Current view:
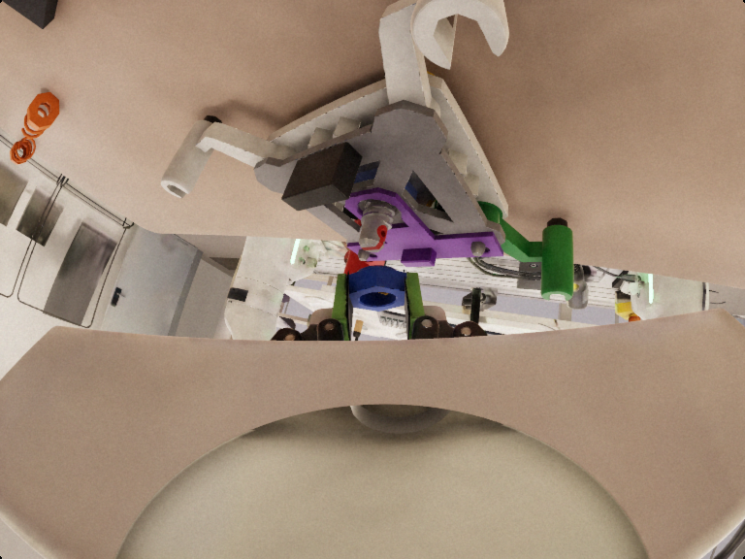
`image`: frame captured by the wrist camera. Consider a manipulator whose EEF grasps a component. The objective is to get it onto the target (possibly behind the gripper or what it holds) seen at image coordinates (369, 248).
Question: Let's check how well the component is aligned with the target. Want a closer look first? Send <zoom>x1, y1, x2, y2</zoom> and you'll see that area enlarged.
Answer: <zoom>330, 220, 430, 320</zoom>
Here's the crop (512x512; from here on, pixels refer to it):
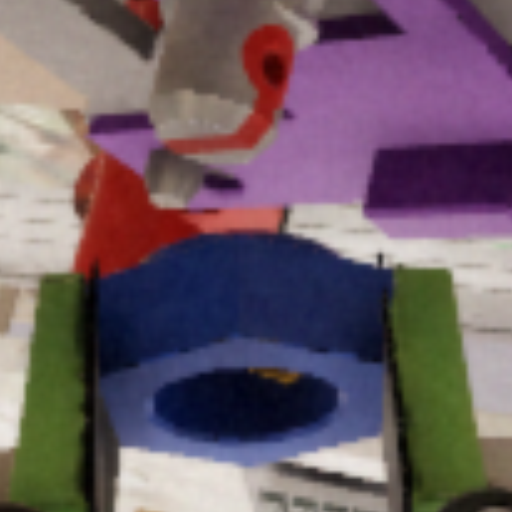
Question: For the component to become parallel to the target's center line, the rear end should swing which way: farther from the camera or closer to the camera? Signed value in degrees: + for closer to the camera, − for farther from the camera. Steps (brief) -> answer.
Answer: If it were straight, the component would be seen about 72° from end-on
It's seen about 63° from end-on
Its rear end leans 72 - 63 = 9° closer to the camera, so its leading end points farther from the camera
Answer: -9
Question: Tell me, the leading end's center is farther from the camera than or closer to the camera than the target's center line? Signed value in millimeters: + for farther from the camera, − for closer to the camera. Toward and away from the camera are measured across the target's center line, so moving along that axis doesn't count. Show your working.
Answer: Leading end at x=241, y=281, target at x=205, y=144
Gap along the axis ≈ 15.4 mm
Pushed straight on, it lands at x=270, y=163
Its miss has a component of 1.9 px farther from the camera
Scale that way ≈ 3.18 px/mm
Offset = 1.9 / 3.18 = 0.6 mm
Answer: 0.6
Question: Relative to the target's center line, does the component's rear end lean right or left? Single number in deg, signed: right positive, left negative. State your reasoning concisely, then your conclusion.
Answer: Leading end at x=241, y=281
10 mm back along its center line: x=244, y=360
If it were straight, that would be at x=222, y=362
The difference has a component of 20.7 px right
At about 8.72 px/mm, that's 20.7 / 8.72 = 2.4 mm
Its rear end leans asin(2.4 / 10) = 14° that way, so its leading end points left
Answer: 14
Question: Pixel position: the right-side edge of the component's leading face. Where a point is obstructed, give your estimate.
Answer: x=359, y=285
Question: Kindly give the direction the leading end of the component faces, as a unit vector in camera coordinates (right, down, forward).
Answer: [-0.02, -0.90, 0.44]
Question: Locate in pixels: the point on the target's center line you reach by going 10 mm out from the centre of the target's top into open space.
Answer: x=185, y=220
